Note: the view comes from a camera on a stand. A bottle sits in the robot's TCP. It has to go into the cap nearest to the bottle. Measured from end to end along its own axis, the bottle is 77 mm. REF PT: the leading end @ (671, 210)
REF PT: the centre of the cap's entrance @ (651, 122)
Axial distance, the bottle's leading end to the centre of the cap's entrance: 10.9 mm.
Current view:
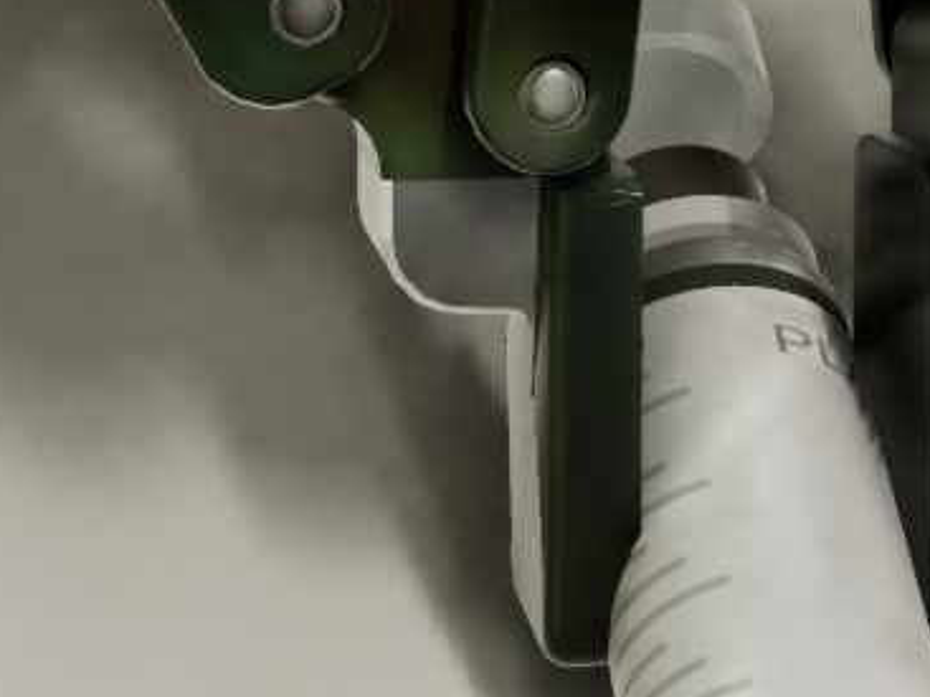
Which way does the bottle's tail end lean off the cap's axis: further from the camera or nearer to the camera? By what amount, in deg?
0°
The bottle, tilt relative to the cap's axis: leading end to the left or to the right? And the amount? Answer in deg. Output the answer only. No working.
0°
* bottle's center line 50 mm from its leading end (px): (776, 683)
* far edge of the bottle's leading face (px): (684, 272)
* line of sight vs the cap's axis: 45°
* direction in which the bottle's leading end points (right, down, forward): [-0.09, -0.72, 0.69]
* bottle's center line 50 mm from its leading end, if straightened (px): (773, 686)
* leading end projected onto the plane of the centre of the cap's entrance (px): (652, 122)
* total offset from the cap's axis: 0.1 mm
